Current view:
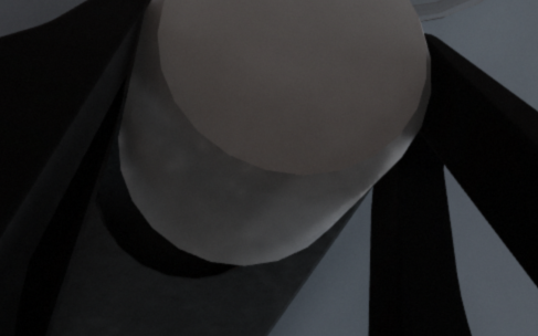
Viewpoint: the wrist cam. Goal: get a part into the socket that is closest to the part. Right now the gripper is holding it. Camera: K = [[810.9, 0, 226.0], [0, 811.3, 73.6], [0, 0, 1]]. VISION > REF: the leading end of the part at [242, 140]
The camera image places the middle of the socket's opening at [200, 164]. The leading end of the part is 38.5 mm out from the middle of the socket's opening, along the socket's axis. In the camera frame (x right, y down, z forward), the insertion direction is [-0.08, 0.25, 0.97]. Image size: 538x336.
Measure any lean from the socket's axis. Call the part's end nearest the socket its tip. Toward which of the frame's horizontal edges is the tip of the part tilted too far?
Toward the bottom edge
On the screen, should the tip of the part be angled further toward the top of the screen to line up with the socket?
Yes
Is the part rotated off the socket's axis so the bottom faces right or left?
left
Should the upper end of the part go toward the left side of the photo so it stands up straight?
Yes
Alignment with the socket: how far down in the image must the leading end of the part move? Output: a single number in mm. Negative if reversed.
-1.8
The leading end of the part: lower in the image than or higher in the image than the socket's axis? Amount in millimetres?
1.8 mm lower
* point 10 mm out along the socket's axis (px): [203, 156]
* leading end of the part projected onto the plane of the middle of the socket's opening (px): [222, 173]
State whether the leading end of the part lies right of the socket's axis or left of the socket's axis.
right
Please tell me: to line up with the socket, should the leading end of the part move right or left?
left
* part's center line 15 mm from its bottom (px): [266, 95]
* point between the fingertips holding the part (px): [271, 43]
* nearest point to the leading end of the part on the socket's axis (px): [214, 127]
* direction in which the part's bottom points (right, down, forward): [-0.19, 0.46, 0.87]
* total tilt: 15 degrees
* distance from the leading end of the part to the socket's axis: 4.6 mm
